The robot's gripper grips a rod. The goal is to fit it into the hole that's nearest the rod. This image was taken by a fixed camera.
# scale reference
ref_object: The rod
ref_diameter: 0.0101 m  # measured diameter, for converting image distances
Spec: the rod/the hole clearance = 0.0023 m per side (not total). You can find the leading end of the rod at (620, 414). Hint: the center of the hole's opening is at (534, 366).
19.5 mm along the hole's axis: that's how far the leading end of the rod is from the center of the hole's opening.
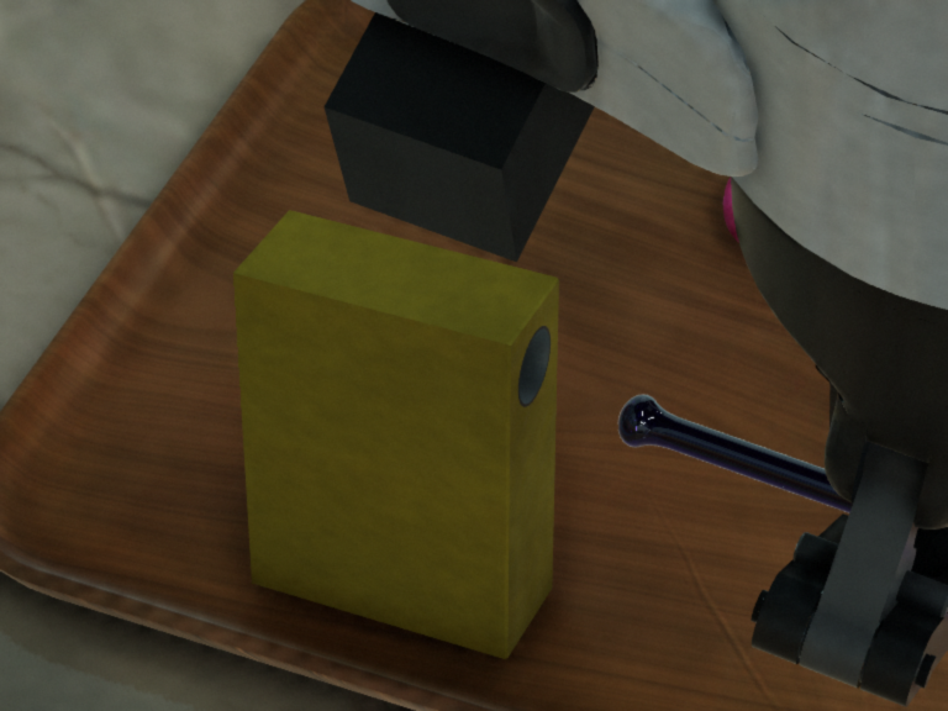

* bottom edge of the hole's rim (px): (524, 404)
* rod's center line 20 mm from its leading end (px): (719, 449)
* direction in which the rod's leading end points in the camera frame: [-0.90, -0.32, 0.30]
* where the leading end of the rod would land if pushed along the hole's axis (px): (524, 388)
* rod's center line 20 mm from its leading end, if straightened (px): (721, 441)
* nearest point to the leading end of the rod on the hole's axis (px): (630, 391)

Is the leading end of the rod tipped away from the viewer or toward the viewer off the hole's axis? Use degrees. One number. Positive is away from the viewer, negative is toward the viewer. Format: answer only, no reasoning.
-1.4

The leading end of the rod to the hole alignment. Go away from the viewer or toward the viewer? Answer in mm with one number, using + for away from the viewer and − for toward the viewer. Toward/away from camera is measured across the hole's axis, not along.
2.3
